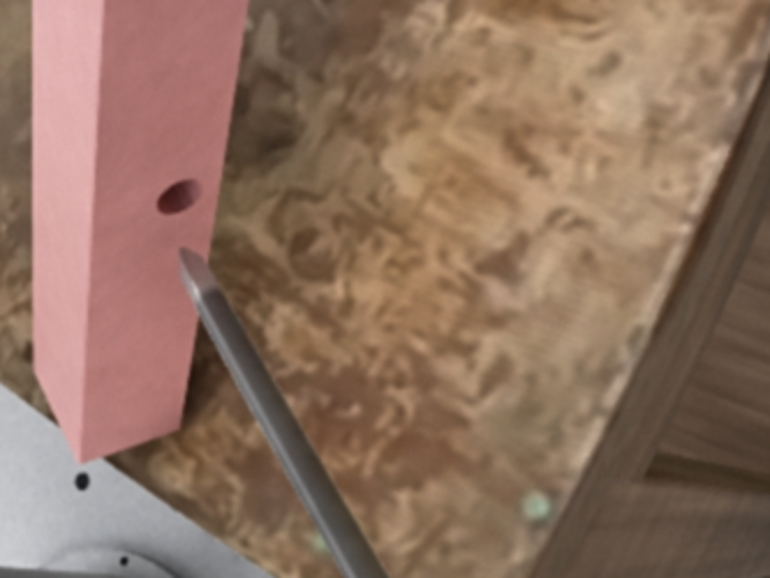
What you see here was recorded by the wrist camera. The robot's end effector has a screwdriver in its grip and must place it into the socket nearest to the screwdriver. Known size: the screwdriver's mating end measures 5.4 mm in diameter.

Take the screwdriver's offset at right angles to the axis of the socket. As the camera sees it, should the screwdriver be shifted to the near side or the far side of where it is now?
the near side
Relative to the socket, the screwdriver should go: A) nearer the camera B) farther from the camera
A
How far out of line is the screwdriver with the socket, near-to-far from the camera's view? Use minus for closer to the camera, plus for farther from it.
+5.1 mm
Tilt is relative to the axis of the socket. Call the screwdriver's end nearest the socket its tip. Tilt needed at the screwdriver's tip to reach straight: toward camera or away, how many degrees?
Toward, 13°
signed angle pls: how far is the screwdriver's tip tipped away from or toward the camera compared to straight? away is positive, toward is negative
+13°
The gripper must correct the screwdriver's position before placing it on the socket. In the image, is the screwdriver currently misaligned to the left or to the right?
To the left
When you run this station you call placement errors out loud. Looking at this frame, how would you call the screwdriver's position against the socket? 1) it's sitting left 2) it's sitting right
1
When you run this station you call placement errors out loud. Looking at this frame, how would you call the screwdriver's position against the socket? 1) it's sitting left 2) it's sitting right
1
